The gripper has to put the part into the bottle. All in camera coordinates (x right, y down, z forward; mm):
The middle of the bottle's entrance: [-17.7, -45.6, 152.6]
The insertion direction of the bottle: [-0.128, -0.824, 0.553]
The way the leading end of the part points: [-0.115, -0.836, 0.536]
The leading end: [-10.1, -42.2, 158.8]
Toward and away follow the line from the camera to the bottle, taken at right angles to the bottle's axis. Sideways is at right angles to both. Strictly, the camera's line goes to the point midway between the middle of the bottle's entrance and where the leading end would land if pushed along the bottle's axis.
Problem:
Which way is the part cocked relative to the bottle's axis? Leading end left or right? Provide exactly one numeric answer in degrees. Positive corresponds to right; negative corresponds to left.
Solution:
1
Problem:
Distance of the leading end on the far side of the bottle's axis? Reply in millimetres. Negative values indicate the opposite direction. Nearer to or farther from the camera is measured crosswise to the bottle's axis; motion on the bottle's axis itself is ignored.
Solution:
7
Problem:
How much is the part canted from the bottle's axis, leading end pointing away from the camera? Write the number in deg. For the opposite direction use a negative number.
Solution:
-1
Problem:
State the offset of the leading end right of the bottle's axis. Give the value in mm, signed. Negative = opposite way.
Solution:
7
